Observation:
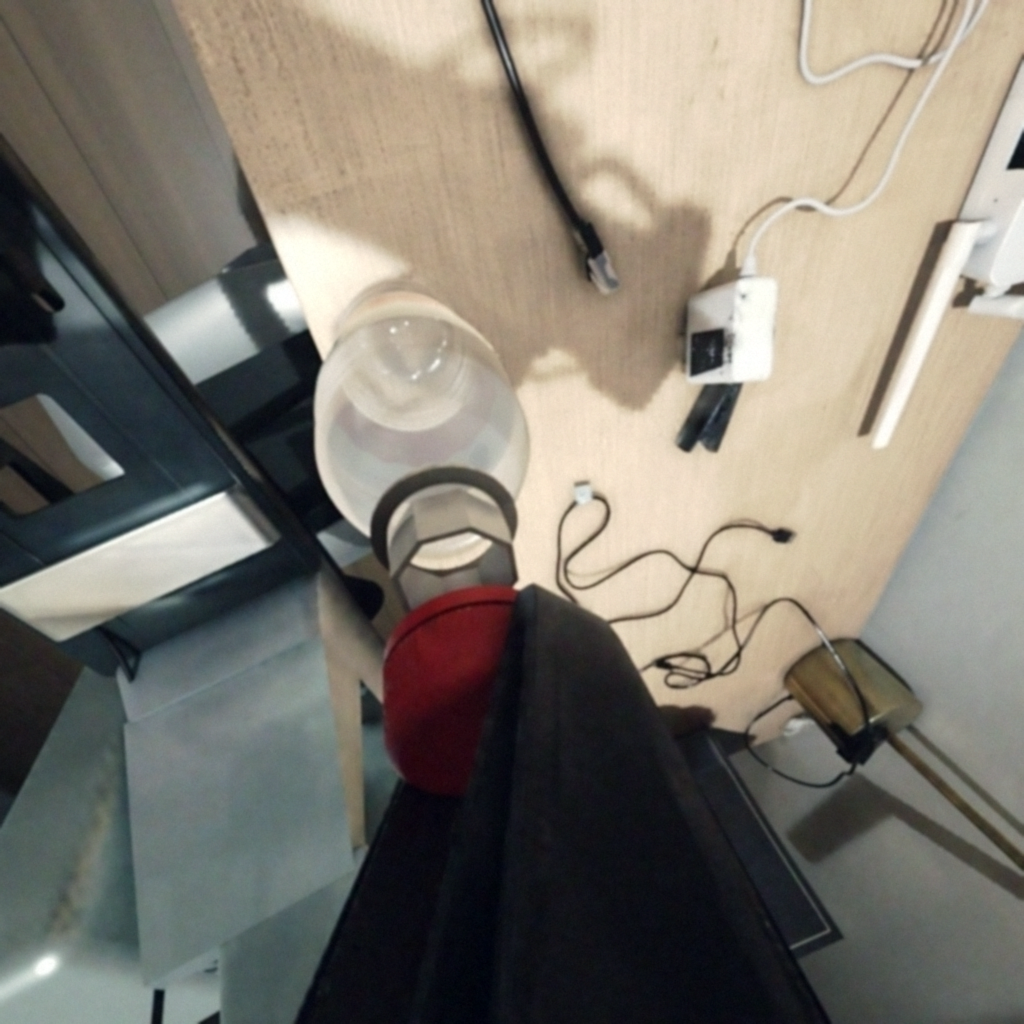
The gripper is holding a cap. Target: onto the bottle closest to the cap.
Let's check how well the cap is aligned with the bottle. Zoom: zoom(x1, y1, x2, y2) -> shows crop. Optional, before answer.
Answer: zoom(330, 430, 630, 730)
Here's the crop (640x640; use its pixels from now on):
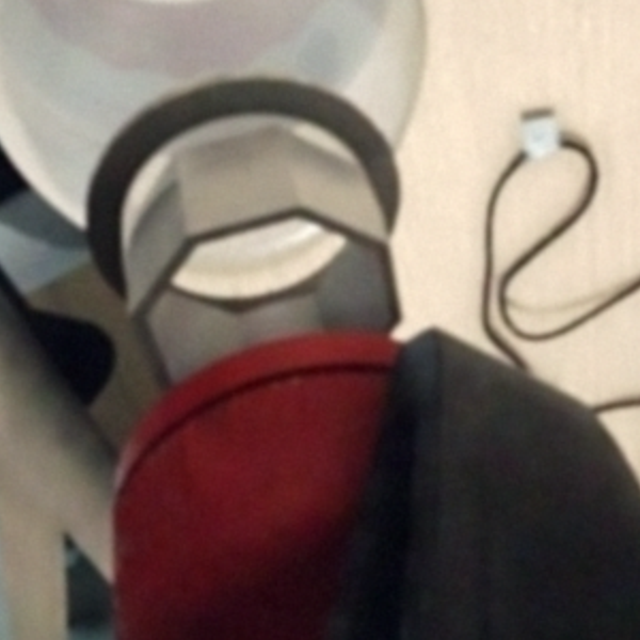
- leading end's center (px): (310, 473)
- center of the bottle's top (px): (274, 319)
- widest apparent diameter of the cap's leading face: 382 px
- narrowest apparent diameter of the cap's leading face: 249 px
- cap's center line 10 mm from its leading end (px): (330, 582)
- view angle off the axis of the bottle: 44 degrees
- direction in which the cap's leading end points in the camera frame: [-0.22, -0.53, 0.82]
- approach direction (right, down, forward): [-0.26, -0.55, 0.79]
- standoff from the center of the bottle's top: 14.6 mm
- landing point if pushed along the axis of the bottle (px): (280, 348)
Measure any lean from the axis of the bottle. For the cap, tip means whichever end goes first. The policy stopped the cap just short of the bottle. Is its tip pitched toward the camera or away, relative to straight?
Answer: Its tip is pitched away from the camera.
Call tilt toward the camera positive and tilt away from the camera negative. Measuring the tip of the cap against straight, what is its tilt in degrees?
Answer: -2°
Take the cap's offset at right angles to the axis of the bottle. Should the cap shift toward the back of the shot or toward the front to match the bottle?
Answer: Toward the front
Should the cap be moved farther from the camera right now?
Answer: No
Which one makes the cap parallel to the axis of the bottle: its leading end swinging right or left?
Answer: left
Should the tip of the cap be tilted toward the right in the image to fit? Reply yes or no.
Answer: no
